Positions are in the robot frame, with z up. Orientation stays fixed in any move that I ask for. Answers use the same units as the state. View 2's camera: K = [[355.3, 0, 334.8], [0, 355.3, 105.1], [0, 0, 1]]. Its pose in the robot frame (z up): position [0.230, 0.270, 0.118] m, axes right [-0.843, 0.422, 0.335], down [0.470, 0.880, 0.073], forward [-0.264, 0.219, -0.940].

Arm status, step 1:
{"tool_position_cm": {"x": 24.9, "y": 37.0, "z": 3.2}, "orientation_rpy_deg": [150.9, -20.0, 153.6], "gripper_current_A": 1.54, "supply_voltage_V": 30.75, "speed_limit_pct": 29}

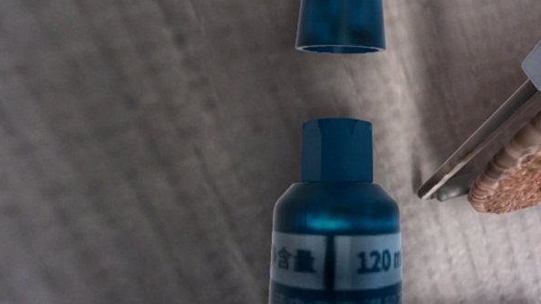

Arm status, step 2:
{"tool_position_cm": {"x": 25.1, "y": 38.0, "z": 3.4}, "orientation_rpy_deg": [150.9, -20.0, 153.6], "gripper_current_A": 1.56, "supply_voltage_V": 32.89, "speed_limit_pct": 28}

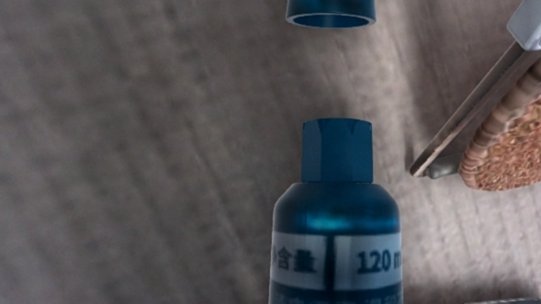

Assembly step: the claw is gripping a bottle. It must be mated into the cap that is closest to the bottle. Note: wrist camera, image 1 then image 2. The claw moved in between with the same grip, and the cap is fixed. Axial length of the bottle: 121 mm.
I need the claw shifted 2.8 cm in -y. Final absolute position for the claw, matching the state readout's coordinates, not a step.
{"x": 25.1, "y": 35.2, "z": 3.4}
